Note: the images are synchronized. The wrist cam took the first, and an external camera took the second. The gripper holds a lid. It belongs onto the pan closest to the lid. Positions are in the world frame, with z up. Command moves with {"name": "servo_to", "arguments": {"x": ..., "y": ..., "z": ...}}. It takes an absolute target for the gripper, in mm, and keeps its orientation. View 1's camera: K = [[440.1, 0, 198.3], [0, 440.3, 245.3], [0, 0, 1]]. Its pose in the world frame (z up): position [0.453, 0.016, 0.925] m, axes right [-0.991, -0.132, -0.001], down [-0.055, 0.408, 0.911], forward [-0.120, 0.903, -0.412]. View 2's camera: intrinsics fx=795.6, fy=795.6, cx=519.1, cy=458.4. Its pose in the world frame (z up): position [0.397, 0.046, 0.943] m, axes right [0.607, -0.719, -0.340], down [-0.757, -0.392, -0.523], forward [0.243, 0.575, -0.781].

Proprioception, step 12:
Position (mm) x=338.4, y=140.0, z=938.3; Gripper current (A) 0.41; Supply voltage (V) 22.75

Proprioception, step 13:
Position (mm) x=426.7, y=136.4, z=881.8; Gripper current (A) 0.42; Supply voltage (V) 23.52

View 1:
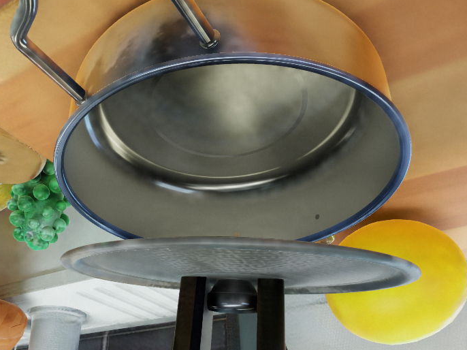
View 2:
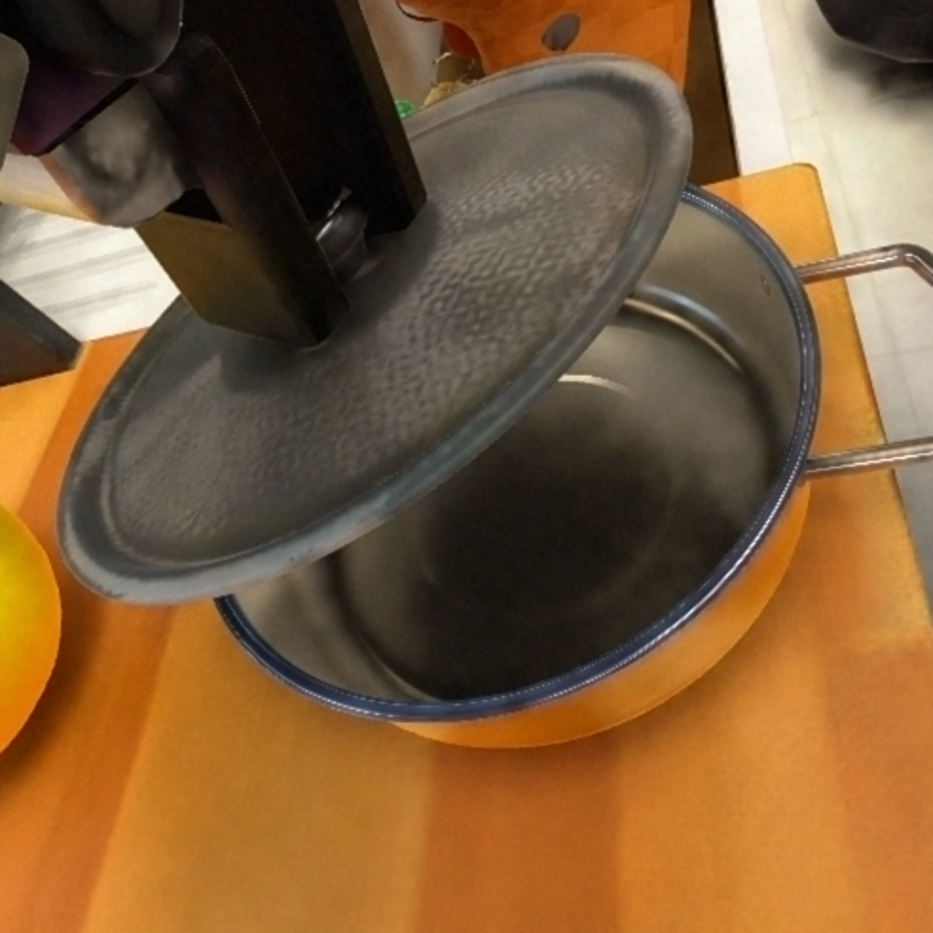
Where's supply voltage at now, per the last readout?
23.52 V

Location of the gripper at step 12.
x=338.4, y=140.0, z=938.3

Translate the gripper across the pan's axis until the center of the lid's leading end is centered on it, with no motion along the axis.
{"name": "servo_to", "arguments": {"x": 429.9, "y": 126.5, "z": 881.8}}

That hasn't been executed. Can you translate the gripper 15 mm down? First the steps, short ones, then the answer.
Now at x=426.7, y=136.4, z=881.8
Move by x=0.0, y=0.0, z=-15.0
x: 426.7 + 0.0 = 426.7
y: 136.4 + 0.0 = 136.4
z: 881.8 - 15.0 = 866.8
So: {"name": "servo_to", "arguments": {"x": 426.7, "y": 136.4, "z": 866.8}}
